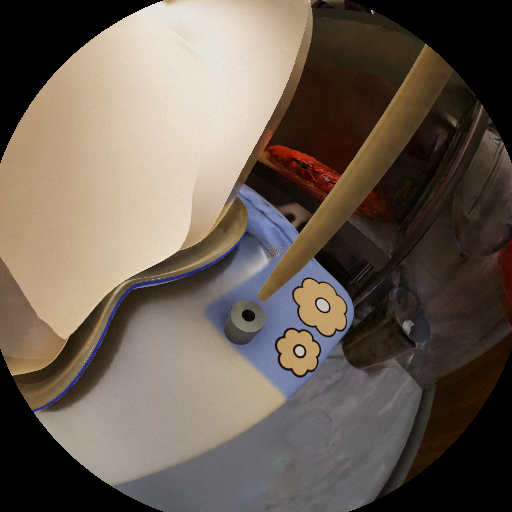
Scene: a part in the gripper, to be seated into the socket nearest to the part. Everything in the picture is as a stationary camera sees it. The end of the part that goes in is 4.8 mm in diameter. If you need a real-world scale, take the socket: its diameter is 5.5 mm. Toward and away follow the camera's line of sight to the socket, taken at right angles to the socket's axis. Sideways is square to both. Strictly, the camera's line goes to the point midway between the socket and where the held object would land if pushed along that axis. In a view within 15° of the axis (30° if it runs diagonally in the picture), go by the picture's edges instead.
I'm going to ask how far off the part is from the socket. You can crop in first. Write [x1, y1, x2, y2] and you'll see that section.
[200, 220, 320, 340]
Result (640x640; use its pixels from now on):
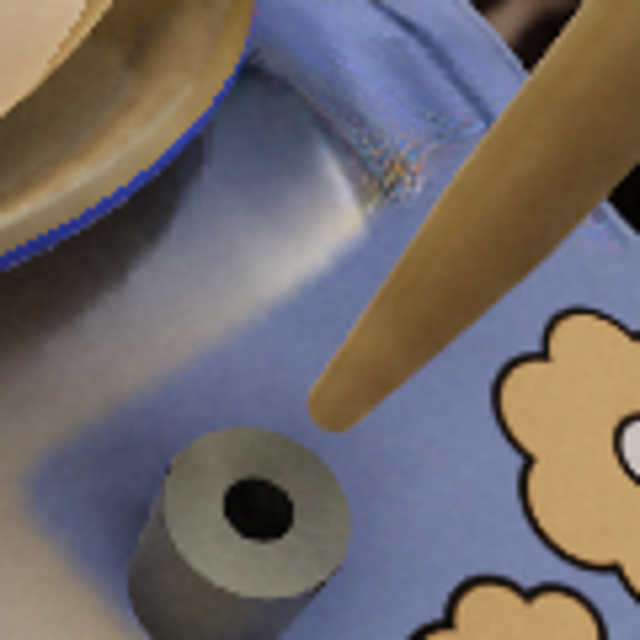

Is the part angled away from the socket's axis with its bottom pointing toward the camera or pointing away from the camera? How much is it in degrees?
away, 4.0°

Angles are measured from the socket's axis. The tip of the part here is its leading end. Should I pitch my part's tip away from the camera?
No.

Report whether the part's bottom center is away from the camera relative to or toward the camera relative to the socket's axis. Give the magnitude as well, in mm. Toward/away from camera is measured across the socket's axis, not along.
0.0 mm

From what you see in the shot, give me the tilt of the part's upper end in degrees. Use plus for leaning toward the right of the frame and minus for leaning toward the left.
6.4°

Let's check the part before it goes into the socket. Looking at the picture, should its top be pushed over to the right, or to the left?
Left

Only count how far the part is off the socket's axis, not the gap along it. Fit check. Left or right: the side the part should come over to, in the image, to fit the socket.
Left

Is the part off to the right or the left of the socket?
It's off to the right.

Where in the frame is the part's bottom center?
(328, 412)

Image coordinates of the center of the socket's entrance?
(258, 509)

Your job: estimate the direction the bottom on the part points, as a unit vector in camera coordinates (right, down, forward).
[-0.36, 0.59, 0.72]

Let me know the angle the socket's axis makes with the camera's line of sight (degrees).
31.2°

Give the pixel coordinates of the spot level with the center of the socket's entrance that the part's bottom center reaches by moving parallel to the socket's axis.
(266, 514)
